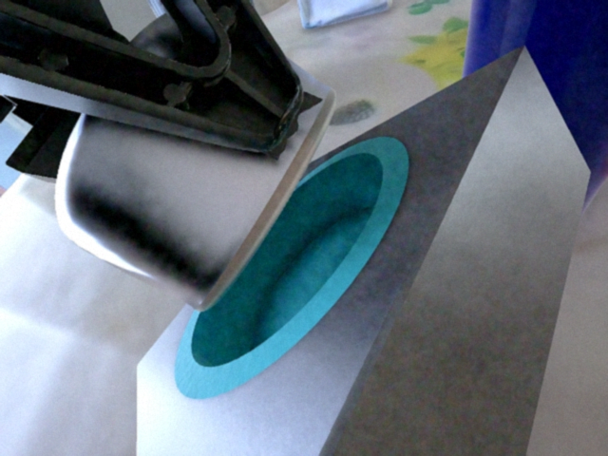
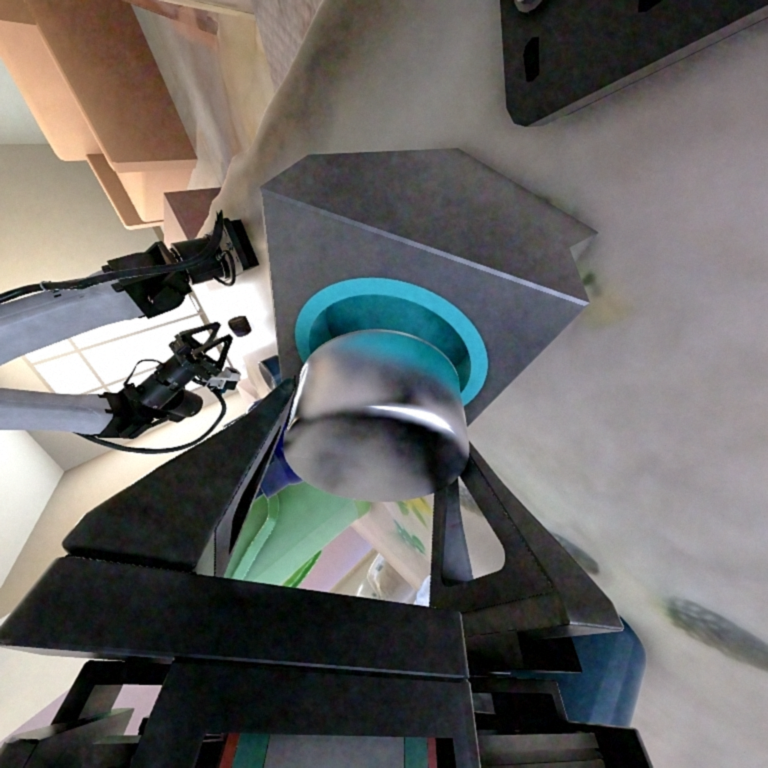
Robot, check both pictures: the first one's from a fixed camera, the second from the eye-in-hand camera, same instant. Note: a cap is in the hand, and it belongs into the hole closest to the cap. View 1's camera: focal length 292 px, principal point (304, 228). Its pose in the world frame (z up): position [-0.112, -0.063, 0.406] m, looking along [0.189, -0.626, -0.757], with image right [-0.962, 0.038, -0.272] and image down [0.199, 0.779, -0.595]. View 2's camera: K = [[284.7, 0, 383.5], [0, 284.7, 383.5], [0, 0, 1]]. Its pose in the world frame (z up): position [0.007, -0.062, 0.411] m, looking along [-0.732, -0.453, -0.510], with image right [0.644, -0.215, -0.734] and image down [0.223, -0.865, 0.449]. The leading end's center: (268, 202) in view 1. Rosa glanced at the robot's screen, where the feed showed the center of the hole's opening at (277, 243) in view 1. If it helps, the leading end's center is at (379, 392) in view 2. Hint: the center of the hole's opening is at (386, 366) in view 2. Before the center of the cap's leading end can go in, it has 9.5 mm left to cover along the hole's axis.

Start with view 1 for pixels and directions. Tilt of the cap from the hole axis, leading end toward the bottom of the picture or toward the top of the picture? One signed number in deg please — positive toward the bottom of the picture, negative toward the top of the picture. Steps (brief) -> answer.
Leading end at (268, 202)
30 mm back along its center line: (174, 145)
If it were straight, that would be at (186, 125)
The difference has a component of 22.0 px toward the bottom of the picture
At about 3.73 px/mm, that's 22.0 / 3.73 = 5.9 mm
Its tail end leans asin(5.9 / 30) = 11° that way, so its leading end points toward the top of the picture
So: -11
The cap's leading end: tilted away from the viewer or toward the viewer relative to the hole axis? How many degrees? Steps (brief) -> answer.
If it were straight, the cap would be seen about 79° from end-on
It's seen about 85° from end-on
Its tail end leans 85 - 79 = 6° away from the viewer, so its leading end points toward the viewer
So: 6° toward
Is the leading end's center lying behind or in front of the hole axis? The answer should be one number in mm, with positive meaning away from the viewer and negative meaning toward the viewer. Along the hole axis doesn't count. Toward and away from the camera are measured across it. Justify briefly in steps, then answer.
View 1: leading end at (268, 202), hole at (277, 243)
View 2: leading end at (379, 392), hole at (386, 366)
Let g be the gap along the axis, d the offset away from view 1's camera, and s the offset downward in view 1
s ≈ -7.2 mm
In view 1 it looks 10.1 mm out along the axis: 0.95 g + 0.3 d + 0.01 s = 10.1
In view 2 it looks 0.6 mm across the axis (right is positive): 0.93 d + 0.38 s = 0.6
Solving: g = 9.6 mm, d = 3.6 mm
So: 3.6
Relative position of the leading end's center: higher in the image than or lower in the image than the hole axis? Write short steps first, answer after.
Leading end at (268, 202), hole at (277, 243)
Gap along the axis ≈ 9.5 mm
Pushed straight in, it lands at (291, 223)
Its miss has a component of 23.8 px toward the top of the picture
Scale that way ≈ 3.33 px/mm
Offset = 23.8 / 3.33 = 7.1 mm
So: Higher
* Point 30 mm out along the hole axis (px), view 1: (195, 171)
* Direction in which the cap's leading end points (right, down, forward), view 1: [0.83, 0.50, 0.23]
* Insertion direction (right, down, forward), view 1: [0.69, 0.65, 0.33]
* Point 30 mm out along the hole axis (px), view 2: (369, 421)
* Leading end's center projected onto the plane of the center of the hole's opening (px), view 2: (384, 377)
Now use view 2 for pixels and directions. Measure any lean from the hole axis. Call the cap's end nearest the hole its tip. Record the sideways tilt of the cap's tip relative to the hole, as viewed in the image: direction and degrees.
Left, 10°
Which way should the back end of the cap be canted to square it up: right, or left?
It should be canted left.
